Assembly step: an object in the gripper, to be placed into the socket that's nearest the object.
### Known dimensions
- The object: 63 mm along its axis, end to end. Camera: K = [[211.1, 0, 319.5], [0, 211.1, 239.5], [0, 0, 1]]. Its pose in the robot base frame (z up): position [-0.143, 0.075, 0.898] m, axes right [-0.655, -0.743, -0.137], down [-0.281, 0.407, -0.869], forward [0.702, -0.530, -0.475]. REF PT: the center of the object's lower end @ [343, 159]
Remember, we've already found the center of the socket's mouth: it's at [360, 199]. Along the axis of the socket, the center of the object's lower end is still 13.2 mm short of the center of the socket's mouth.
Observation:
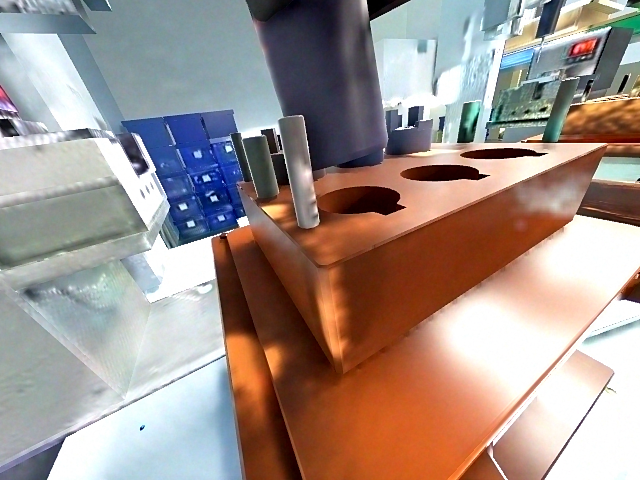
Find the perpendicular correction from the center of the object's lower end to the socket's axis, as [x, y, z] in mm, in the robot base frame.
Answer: [-5.6, -0.9, 0.0]

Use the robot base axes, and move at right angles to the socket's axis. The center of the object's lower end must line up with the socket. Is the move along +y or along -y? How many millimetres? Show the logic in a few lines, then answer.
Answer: Move right ≈ 4.8 mm, along [-0.74, -0.67, 0.00]
Move to the far side ≈ -3.0 mm, along [0.67, -0.74, 0.00]
y: 4.8 × -0.67 + -3.0 × -0.74 = -1.0 mm
=> -y, 1.0 mm

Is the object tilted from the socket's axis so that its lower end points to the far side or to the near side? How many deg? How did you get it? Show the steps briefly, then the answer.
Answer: If it were straight, the object would be seen about 82° from end-on
It's seen about 86° from end-on
Its upper end leans 86 - 82 = 4° to the far side, so its lower end points to the near side
=> near side, 4°

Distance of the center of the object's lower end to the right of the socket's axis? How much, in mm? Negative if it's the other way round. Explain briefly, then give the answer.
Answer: Lower end at [343, 159], socket at [360, 199]
Gap along the axis ≈ 13.2 mm
Pushed straight in, it lands at [346, 197]
Its miss has a component of 13.7 px left
Scale that way ≈ 2.87 px/mm
Offset = 13.7 / 2.87 = 4.8 mm
=> -4.8

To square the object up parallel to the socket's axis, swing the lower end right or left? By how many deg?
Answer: left, 9°

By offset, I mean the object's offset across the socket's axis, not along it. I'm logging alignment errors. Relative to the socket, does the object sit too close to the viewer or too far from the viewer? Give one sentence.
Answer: It sits too far from the viewer.

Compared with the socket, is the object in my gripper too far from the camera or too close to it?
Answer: It's too far from the camera.

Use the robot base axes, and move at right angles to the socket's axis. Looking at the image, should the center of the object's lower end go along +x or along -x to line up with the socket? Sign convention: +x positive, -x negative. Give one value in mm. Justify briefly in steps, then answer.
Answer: Move right ≈ 4.8 mm, along [-0.74, -0.67, 0.00]
Move to the far side ≈ -3.0 mm, along [0.67, -0.74, 0.00]
x: 4.8 × -0.74 + -3.0 × 0.67 = -5.6 mm
=> -5.6

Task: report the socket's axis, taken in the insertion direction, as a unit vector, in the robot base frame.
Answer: [0.00, 0.00, -1.00]

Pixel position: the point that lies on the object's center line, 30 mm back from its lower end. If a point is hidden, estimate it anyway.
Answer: [316, 48]

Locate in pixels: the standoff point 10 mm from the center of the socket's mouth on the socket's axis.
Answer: [358, 169]

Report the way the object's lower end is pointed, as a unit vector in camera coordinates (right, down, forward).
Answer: [0.29, 0.88, 0.38]

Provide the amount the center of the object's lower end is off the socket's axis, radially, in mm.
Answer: 5.6 mm
